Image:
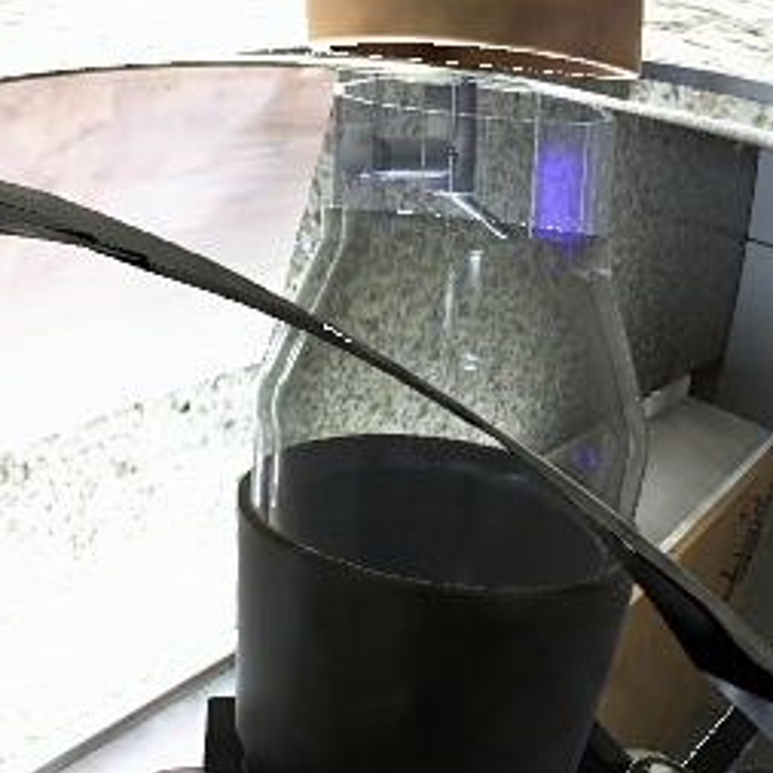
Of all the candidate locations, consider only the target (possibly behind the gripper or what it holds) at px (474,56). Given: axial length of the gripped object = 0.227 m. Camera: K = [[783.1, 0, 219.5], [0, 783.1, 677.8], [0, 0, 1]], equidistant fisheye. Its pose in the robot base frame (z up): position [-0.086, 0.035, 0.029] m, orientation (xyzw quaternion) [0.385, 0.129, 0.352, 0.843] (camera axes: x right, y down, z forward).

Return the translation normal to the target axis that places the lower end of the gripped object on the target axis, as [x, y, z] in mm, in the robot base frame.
[-0.4, 0.3, 0.0]
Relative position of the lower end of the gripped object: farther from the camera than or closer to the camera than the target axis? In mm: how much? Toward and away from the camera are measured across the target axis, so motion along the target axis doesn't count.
Can't tell exactly from this view: probably between 4 mm closer and 26 mm farther. I'd look again from closer, or from another side.
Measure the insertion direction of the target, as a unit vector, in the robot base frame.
[0.00, 0.00, -1.00]
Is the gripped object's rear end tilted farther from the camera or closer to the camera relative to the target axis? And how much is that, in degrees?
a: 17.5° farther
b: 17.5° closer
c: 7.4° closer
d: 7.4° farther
c
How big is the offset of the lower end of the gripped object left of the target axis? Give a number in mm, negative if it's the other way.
0
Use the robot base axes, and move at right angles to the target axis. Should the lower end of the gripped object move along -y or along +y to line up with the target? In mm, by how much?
0 mm
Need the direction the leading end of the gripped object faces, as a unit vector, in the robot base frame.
[0.12, -0.06, -0.99]
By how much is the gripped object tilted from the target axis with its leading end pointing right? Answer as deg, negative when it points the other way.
+0.4
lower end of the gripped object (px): [472, 100]
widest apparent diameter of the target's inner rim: 301 px
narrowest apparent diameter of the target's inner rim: 19 px
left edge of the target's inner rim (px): [324, 49]
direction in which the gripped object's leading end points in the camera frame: [-0.01, -0.82, -0.58]
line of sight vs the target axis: 86.3°
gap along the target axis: 7 mm
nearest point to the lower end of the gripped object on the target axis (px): [473, 100]
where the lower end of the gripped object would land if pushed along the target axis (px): [473, 56]
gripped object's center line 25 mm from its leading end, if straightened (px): [466, 260]
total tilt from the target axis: 7.4°
